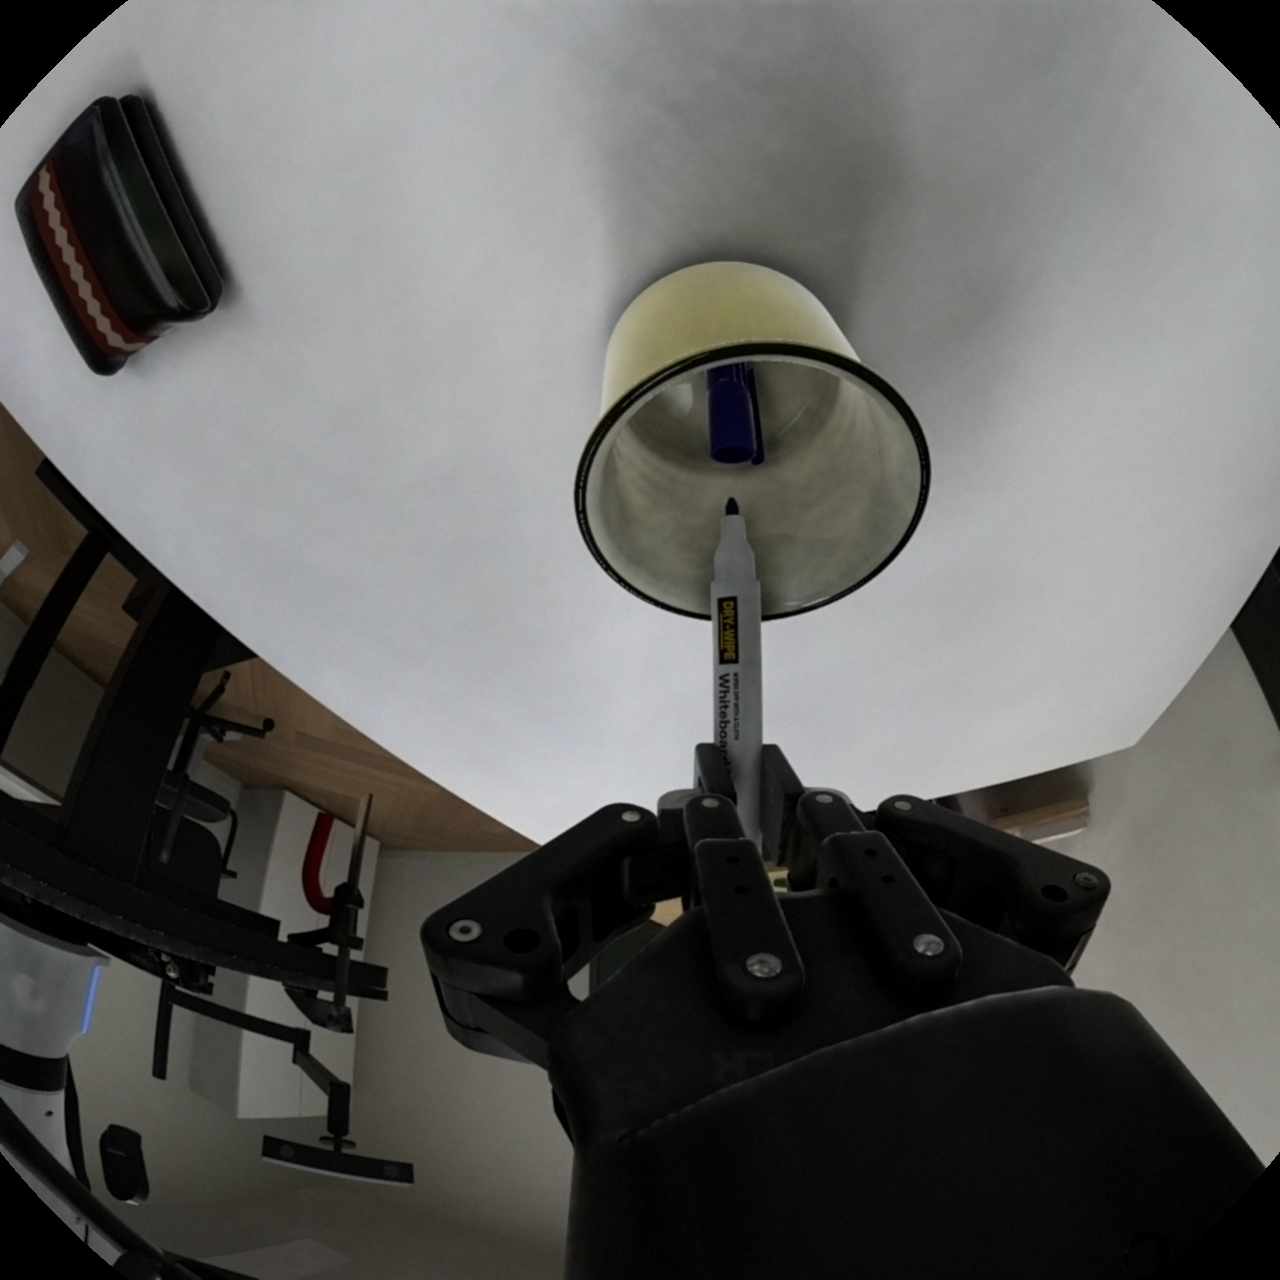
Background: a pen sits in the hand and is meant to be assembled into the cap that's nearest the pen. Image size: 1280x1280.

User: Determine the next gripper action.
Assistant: It's lined up and straight, so guide it straight in.
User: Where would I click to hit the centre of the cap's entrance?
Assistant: (733, 454)
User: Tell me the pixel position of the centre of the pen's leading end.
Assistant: (731, 497)
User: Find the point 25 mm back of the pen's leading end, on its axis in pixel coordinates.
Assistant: (734, 572)
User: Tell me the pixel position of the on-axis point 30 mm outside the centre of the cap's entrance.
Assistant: (738, 540)
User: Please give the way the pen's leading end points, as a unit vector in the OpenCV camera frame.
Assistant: [0.00, -0.99, 0.13]
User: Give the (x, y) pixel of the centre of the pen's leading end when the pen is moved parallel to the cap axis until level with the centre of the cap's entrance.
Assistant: (728, 453)
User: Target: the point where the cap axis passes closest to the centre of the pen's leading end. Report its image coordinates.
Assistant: (735, 497)
